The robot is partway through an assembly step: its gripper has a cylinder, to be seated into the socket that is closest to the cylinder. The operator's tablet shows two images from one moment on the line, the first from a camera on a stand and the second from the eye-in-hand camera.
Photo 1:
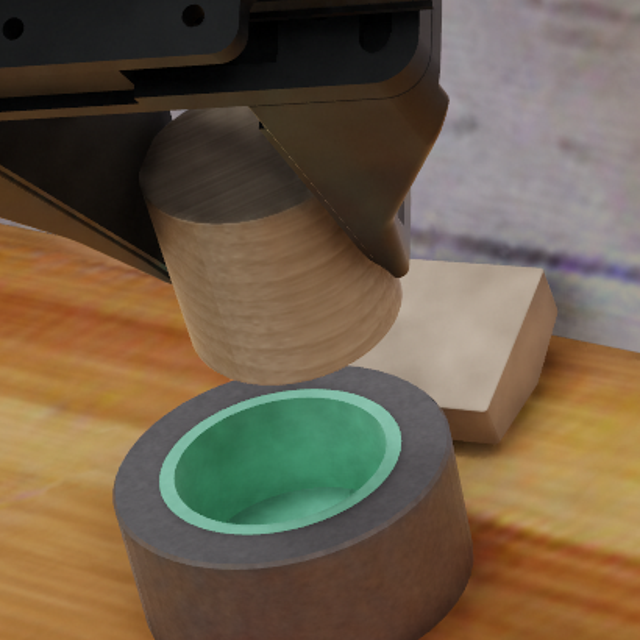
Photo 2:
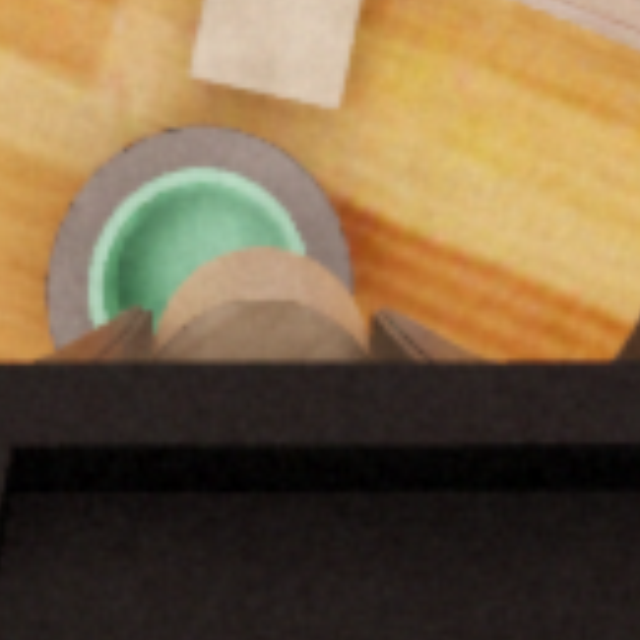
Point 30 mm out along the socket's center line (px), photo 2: (187, 299)
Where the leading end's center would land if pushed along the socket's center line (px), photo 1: (337, 488)
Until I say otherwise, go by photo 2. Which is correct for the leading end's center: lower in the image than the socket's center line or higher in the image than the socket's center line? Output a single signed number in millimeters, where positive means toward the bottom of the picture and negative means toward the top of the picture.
7.8
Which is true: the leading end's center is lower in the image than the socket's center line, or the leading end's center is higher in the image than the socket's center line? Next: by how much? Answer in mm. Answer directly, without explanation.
7.8 mm lower
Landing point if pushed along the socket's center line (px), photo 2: (263, 334)
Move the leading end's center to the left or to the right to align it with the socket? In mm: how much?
10.8 mm left
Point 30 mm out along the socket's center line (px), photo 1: (238, 291)
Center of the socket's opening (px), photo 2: (199, 284)
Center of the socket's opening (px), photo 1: (279, 459)
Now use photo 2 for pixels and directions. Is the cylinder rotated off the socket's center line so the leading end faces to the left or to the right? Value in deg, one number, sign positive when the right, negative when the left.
0
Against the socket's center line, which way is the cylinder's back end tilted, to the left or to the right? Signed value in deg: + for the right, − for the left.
0
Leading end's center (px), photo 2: (261, 360)
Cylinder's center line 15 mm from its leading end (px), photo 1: (272, 230)
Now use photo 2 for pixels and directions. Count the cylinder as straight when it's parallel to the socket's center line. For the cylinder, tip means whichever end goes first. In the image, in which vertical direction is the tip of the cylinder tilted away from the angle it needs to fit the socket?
Up
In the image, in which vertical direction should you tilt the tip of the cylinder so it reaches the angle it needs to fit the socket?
Down
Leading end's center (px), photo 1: (296, 312)
